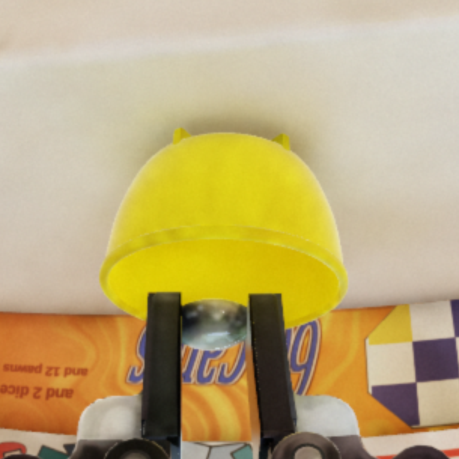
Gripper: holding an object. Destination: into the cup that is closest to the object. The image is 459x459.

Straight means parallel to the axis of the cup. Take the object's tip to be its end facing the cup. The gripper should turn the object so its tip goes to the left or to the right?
So the tip goes to the right.
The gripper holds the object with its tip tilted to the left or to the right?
The tip is tilted to the left.
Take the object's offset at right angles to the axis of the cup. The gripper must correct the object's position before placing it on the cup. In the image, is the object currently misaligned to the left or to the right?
To the left
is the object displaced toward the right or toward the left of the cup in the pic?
toward the left
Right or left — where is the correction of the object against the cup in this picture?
Right
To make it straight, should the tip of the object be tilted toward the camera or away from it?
The tip should be tilted 6.3° toward the camera.
